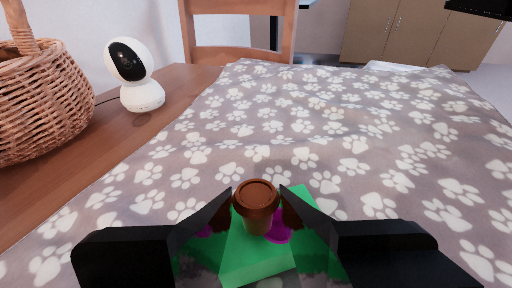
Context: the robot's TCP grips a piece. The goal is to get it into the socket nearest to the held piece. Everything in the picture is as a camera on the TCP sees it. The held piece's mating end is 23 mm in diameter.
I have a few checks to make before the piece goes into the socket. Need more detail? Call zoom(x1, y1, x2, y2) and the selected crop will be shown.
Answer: zoom(190, 158, 320, 288)
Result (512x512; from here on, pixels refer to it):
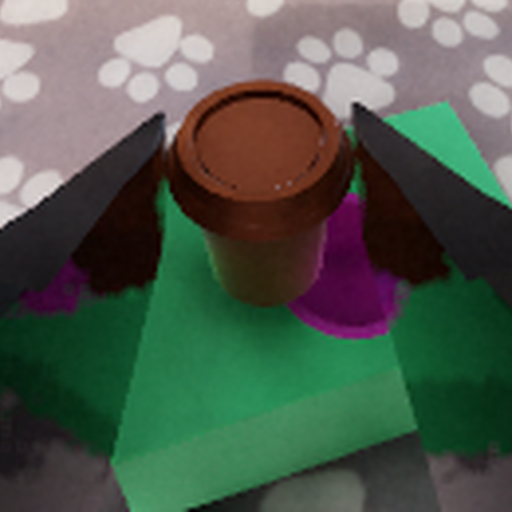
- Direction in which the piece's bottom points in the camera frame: [0.05, 0.84, 0.55]
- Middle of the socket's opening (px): (349, 260)
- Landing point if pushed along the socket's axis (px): (267, 268)
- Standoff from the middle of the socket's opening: 2.5 mm
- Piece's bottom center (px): (267, 261)
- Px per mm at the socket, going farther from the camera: 5.1
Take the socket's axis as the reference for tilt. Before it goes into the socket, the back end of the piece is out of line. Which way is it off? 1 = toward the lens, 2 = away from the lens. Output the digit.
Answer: 2
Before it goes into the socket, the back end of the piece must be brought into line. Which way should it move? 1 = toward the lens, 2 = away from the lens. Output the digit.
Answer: 1
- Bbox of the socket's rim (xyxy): [283, 202, 417, 326]
